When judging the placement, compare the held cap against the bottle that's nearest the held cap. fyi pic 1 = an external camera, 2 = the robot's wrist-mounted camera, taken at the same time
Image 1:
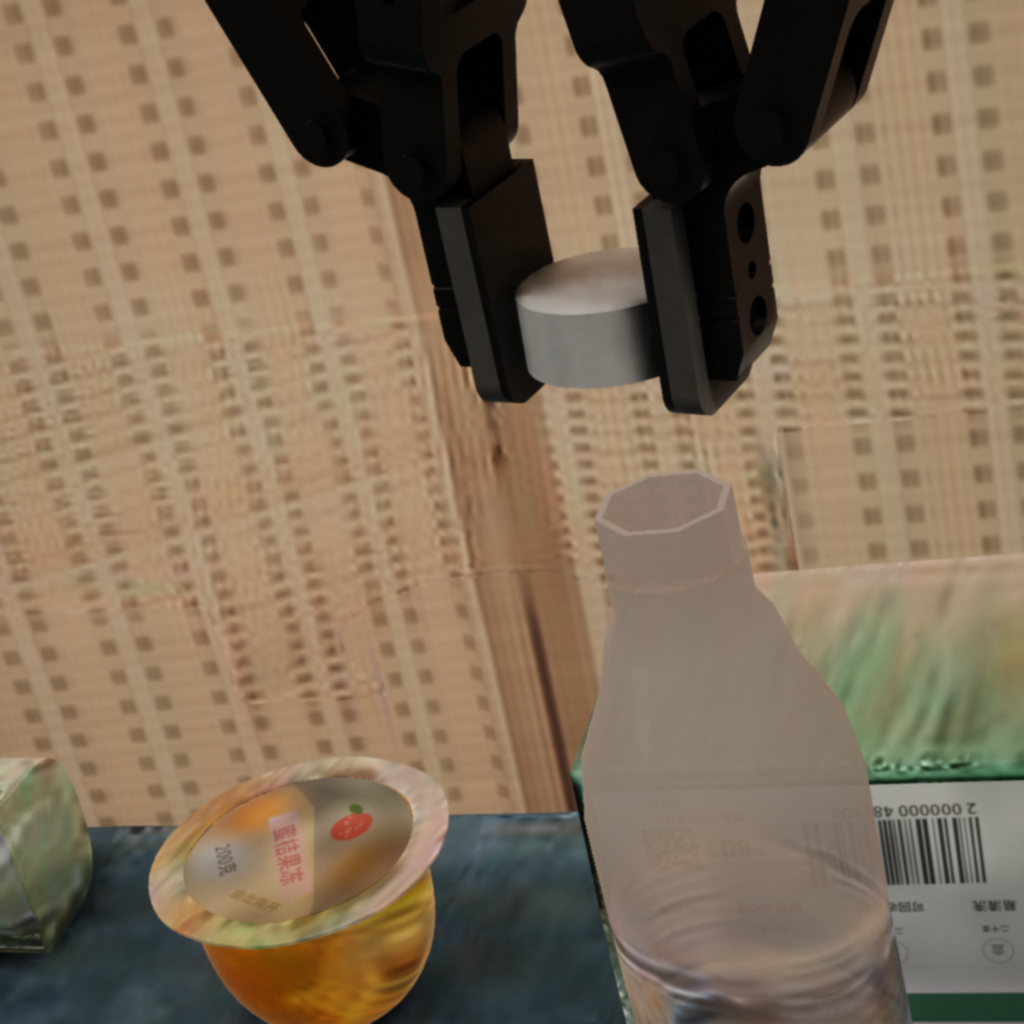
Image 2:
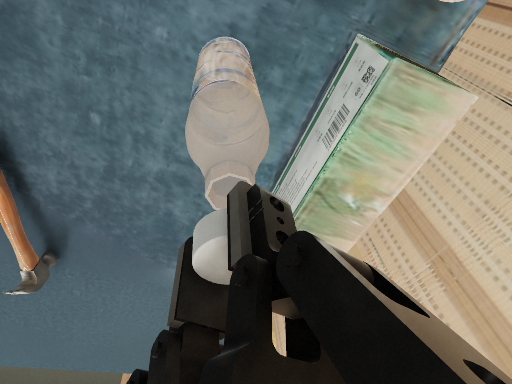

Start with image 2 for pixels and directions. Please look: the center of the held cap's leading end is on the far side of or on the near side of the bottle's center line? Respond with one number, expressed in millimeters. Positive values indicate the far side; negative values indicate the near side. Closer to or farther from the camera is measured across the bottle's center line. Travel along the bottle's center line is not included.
-2.8
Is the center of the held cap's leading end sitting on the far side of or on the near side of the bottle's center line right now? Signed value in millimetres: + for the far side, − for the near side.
-2.8
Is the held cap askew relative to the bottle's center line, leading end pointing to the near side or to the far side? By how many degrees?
near side, 3°
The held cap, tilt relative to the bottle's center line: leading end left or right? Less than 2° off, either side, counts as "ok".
ok
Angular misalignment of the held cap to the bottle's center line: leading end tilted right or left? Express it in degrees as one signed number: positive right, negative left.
-1
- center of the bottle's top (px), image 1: (662, 501)
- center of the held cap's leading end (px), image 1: (615, 353)
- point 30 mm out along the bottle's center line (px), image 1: (630, 347)
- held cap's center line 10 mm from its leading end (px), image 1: (606, 298)
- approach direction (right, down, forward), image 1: [0.21, 0.88, 0.43]
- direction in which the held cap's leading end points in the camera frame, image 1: [0.16, 0.90, 0.41]
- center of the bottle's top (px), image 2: (230, 194)
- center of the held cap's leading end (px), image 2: (231, 234)
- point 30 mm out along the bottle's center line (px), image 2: (233, 239)
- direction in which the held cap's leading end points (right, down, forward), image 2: [-0.12, -0.65, 0.75]
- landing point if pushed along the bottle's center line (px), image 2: (229, 189)
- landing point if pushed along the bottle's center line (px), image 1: (648, 507)
